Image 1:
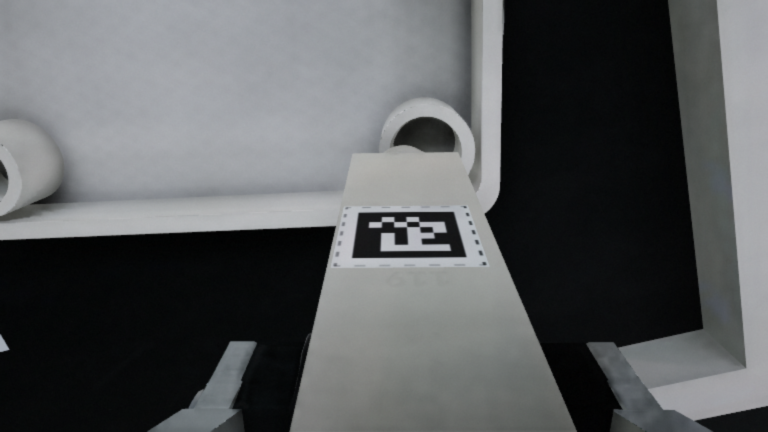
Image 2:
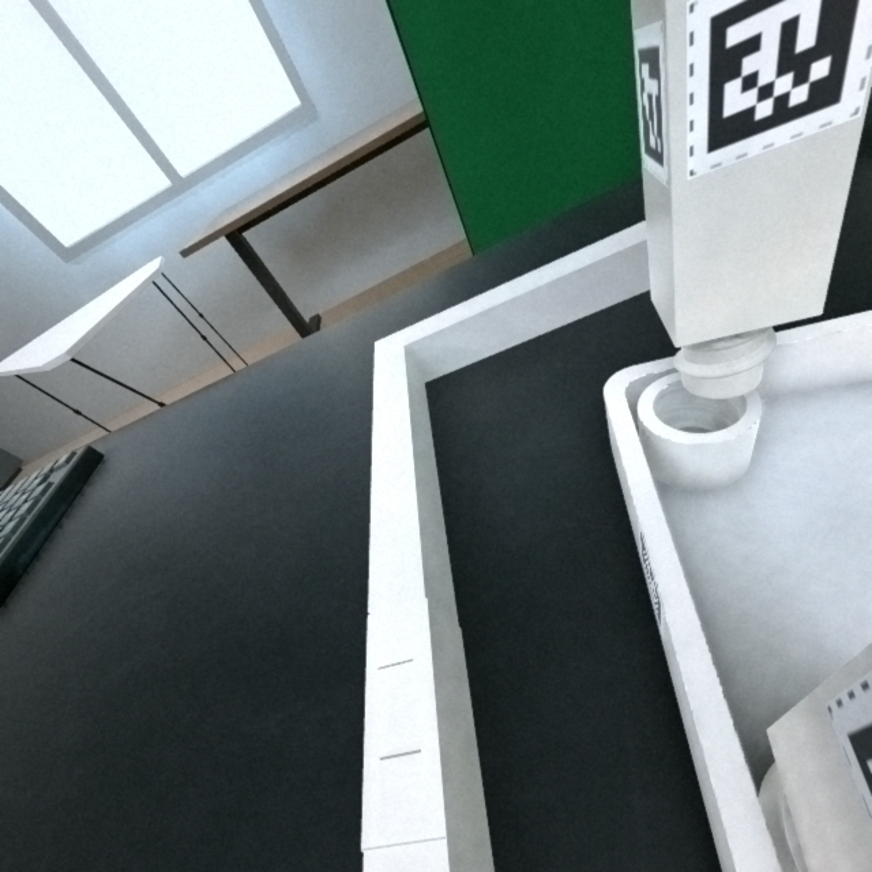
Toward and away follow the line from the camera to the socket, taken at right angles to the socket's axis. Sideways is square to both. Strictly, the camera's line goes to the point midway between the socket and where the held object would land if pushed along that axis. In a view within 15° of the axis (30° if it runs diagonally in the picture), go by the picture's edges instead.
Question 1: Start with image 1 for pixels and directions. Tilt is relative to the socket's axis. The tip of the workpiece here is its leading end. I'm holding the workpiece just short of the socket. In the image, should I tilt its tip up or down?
Down

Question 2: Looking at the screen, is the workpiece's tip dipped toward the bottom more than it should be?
No

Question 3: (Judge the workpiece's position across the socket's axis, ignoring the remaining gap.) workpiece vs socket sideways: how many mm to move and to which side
8 mm, right

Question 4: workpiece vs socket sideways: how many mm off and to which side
8 mm, left

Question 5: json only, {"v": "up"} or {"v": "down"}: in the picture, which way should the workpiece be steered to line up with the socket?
{"v": "up"}

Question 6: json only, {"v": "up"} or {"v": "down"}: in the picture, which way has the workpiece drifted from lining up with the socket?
{"v": "down"}
